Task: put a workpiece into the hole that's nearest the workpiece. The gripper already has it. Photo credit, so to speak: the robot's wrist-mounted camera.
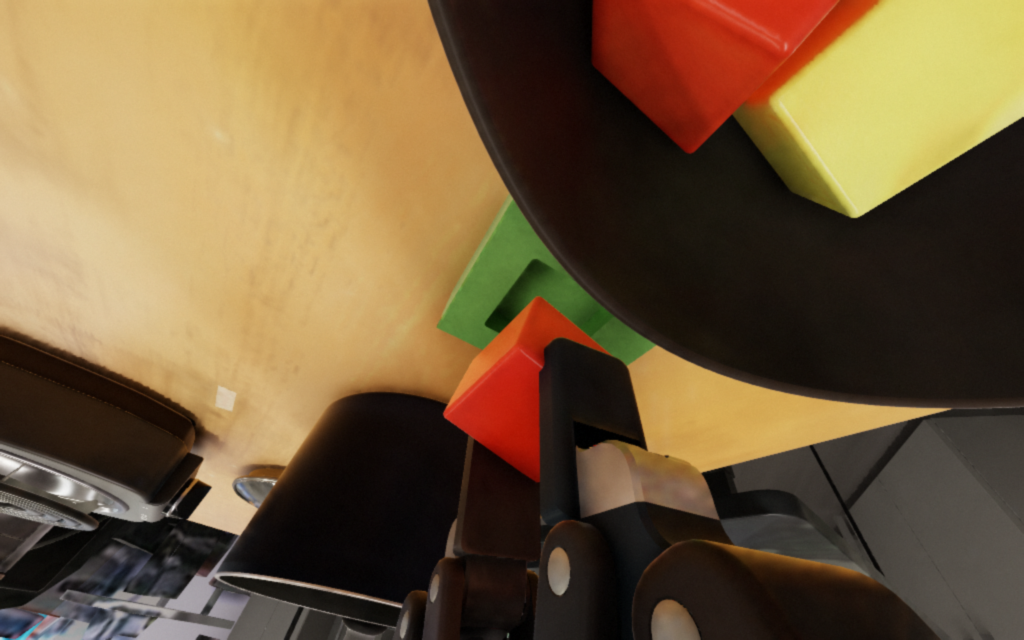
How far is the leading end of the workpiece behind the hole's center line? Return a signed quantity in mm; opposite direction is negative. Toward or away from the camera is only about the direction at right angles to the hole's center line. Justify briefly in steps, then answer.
Leading end at [545, 364], hole at [548, 317]
Gap along the axis ≈ 22.3 mm
Pushed straight in, it lands at [549, 317]
Its miss has a component of 0.0 px toward the viewer
Scale that way ≈ 2.03 px/mm
Offset = 0.0 / 2.03 = 0.0 mm
=> 0.0
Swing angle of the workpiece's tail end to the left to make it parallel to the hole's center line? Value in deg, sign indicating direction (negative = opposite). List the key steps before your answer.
Leading end at [545, 364]
20 mm back along its center line: [532, 410]
If it were straight, that would be at [540, 419]
The difference has a component of 8.1 px to the left
At about 3.71 px/mm, that's 8.1 / 3.71 = 2.2 mm
Its tail end leans asin(2.2 / 20) = 6° that way, so its leading end points to the right
=> -6
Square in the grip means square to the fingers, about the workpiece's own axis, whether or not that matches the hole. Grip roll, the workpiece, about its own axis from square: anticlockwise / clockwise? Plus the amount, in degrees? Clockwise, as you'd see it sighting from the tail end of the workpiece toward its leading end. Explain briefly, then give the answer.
Across its leading end, its midline runs from [501, 329] to [585, 396]
Square in the fingers, that would run from [499, 332] to [589, 394]
So it's rolled about 5° clockwise
=> Clockwise, 5°
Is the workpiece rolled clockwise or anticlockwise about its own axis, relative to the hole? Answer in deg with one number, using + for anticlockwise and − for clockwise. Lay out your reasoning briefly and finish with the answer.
Across its leading end, its midline runs from [501, 329] to [585, 396]
Matched to the hole, that would run from [499, 333] to [589, 393]
So it's rolled about 6° clockwise
=> -6
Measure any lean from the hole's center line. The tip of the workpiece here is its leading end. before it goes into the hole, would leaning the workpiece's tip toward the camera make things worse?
no
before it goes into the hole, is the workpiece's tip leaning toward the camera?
no
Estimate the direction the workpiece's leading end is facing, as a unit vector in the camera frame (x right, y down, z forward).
[0.25, -0.51, 0.82]
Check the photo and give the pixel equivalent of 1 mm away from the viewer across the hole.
2.0
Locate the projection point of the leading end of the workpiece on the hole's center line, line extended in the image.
[544, 363]
